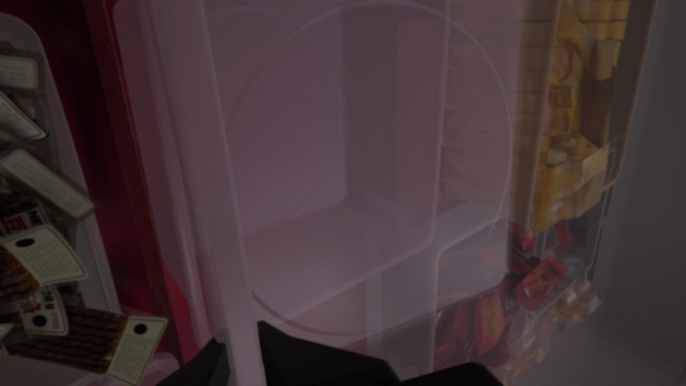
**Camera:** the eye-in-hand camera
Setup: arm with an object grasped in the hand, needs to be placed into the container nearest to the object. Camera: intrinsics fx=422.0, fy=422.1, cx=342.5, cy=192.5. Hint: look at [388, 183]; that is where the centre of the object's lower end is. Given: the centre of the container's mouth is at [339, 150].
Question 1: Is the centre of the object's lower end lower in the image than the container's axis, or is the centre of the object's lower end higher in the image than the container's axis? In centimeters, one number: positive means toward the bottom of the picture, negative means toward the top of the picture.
1.39
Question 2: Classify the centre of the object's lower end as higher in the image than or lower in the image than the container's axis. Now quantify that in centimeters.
1.39 cm lower
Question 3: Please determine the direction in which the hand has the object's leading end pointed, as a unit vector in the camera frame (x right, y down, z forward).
[-0.45, -0.26, 0.85]
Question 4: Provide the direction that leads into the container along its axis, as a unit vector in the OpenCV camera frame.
[-0.65, -0.25, 0.71]
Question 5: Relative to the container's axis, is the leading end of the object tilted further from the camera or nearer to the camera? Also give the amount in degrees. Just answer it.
13.6° further
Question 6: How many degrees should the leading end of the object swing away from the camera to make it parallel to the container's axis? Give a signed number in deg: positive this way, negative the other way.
-13.6
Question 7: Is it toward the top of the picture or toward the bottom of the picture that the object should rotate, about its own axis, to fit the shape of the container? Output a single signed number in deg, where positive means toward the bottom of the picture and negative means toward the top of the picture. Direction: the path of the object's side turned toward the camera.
-0.9
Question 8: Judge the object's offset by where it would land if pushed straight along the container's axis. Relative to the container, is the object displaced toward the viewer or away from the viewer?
Toward the viewer
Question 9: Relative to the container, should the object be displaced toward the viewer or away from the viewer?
Away from the viewer
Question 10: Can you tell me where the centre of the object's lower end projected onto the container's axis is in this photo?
[409, 169]
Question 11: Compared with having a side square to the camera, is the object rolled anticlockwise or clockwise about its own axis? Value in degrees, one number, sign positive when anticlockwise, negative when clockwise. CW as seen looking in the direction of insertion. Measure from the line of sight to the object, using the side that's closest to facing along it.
30.8
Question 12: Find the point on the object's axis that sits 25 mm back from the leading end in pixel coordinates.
[408, 191]
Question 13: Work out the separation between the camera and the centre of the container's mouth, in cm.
37.9 cm
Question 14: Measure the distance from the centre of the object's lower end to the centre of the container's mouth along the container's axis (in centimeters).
8.19
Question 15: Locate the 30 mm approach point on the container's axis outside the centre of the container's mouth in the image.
[362, 156]
